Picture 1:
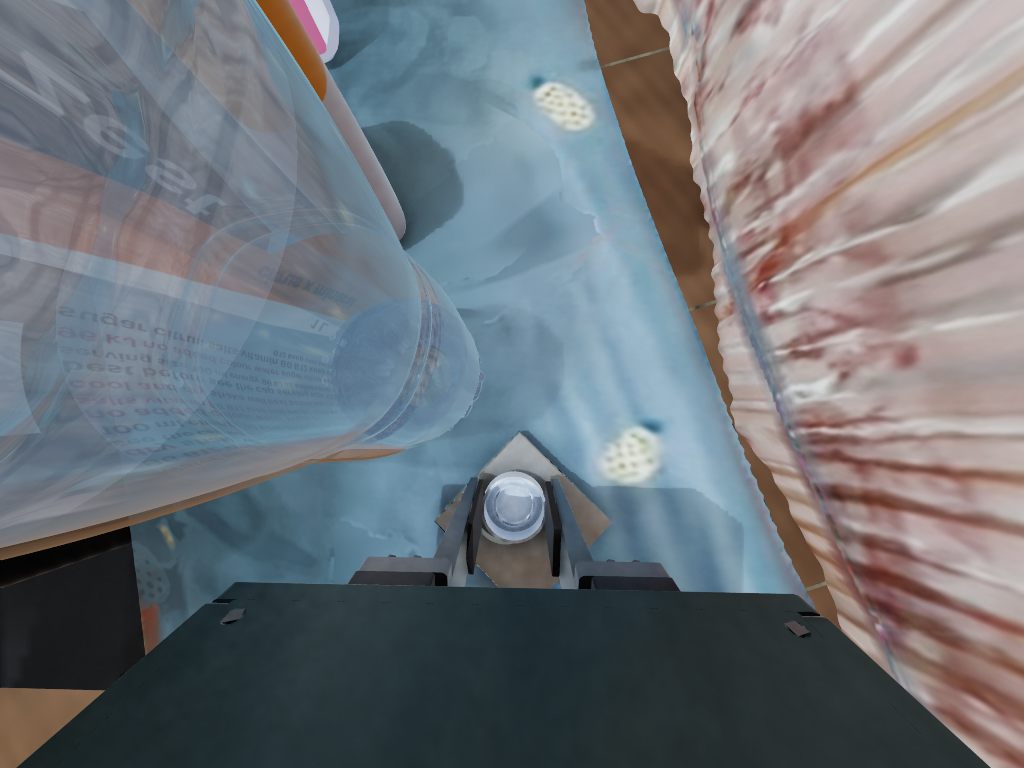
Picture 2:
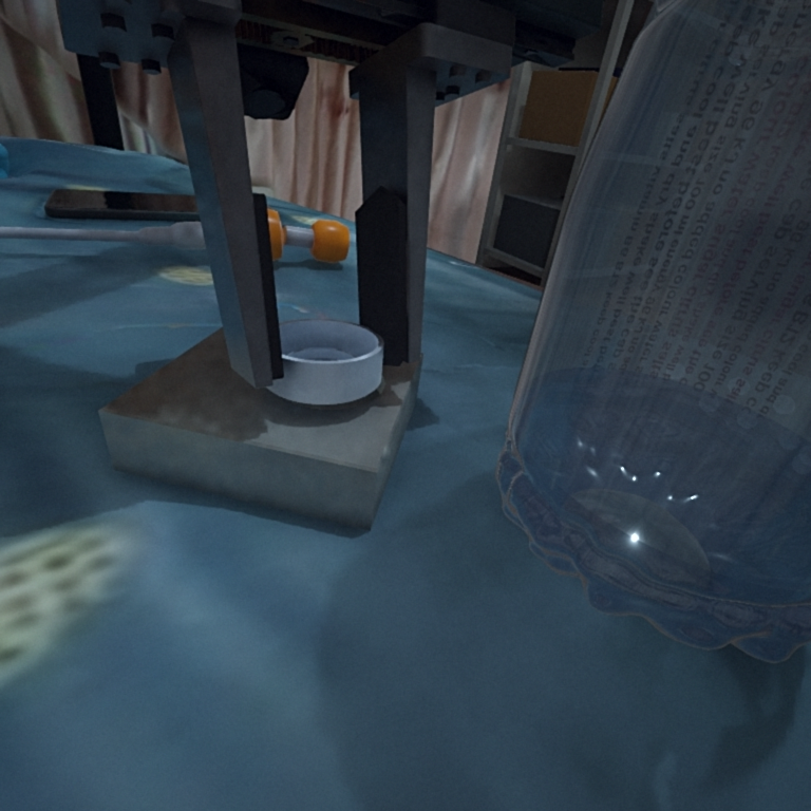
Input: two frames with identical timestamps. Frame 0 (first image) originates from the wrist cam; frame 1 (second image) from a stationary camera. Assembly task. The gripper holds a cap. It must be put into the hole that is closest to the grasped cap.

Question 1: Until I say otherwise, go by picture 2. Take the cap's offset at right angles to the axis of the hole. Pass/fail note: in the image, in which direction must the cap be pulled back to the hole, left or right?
Right
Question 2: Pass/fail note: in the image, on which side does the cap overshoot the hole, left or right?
Left
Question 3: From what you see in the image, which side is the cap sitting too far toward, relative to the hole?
The left
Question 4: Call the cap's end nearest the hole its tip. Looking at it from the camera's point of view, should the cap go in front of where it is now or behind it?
behind
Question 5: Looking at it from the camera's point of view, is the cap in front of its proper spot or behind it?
front
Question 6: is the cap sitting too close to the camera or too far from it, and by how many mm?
too close to the camera, 8.0 mm
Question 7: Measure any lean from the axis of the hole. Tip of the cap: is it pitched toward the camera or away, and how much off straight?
Toward, 3°
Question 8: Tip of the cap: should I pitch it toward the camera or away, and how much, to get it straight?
Away, 3°
